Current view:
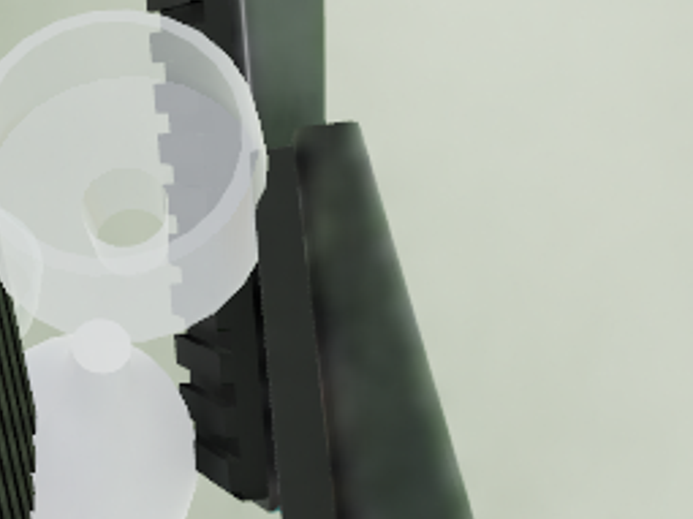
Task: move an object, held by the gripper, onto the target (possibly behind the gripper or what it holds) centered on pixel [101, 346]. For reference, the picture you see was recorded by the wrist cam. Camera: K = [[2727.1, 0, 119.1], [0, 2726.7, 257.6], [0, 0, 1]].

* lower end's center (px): [132, 242]
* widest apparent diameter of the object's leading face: 77 px
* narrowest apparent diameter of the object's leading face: 70 px
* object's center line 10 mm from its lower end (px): [120, 182]
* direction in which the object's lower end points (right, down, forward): [0.08, 0.39, 0.91]
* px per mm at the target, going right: 13.2
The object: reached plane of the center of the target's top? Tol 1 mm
no
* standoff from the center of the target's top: 17 mm
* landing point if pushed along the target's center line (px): [110, 348]
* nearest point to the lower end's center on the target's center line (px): [122, 240]
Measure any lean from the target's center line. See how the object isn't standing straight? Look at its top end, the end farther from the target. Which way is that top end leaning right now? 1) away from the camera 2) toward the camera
2
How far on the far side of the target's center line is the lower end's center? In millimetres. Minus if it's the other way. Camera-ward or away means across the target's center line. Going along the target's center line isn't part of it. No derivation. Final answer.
0
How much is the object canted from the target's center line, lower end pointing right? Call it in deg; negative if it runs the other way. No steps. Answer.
9.1
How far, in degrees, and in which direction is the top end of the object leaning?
9.1° to the left
